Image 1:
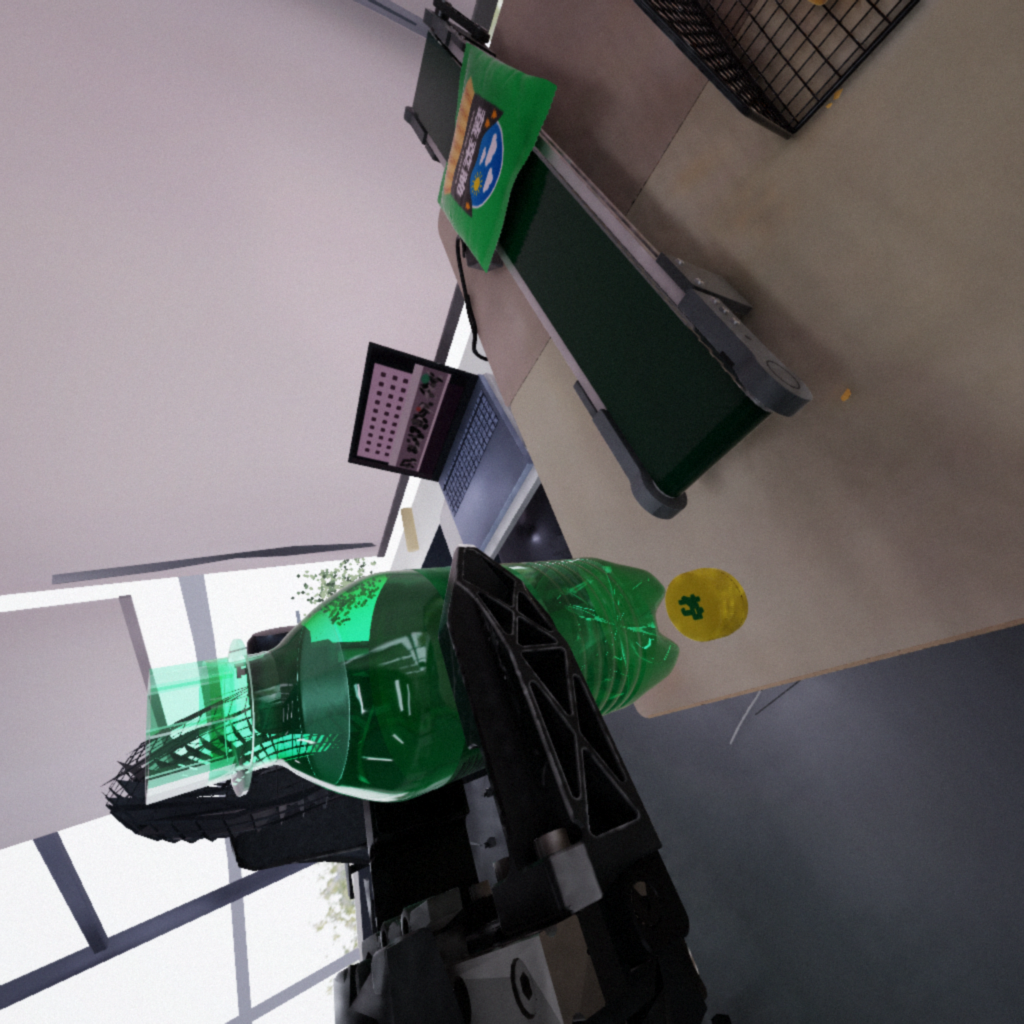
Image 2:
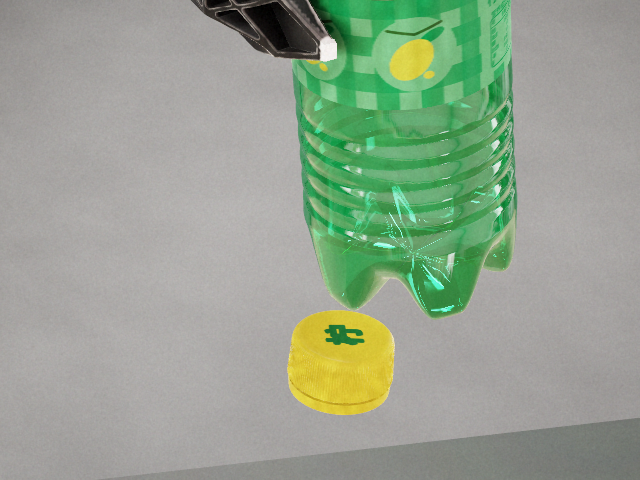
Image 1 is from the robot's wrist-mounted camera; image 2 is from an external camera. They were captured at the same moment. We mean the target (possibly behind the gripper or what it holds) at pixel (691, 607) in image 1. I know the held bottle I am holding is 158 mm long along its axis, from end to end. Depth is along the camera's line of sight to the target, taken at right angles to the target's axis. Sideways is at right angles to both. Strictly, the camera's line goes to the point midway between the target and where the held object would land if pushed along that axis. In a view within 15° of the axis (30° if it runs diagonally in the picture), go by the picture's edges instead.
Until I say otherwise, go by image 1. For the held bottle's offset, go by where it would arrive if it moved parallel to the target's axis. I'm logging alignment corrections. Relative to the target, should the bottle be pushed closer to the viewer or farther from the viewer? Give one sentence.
It should be pushed closer to the viewer.
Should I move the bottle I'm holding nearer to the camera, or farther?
I should move it nearer.
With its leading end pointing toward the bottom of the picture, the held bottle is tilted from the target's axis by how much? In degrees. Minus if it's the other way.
1
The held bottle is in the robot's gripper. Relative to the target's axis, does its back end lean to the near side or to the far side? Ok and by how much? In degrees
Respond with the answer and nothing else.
Near side, 9°
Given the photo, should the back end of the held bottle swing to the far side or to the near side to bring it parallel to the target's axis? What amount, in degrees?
Far side, 9°
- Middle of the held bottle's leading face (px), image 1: (625, 623)
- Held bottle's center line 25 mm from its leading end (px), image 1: (586, 632)
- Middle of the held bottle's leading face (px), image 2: (414, 270)
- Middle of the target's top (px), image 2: (344, 334)
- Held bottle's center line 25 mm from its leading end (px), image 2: (409, 194)
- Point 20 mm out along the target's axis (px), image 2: (350, 274)
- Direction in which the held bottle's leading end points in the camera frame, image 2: [0.07, 0.83, 0.55]
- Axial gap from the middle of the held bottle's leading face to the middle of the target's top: 21.7 mm
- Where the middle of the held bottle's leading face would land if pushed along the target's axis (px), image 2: (407, 335)
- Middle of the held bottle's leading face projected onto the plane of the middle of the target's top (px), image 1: (659, 614)
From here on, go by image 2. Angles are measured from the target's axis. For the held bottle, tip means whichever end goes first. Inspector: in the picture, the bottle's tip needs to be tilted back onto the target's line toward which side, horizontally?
Left
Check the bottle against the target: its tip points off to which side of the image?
Right
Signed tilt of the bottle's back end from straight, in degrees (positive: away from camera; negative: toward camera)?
-3°
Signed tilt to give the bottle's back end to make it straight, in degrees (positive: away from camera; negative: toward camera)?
+3°
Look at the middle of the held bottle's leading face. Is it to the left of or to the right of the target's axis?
Right
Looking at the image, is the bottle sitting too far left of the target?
No
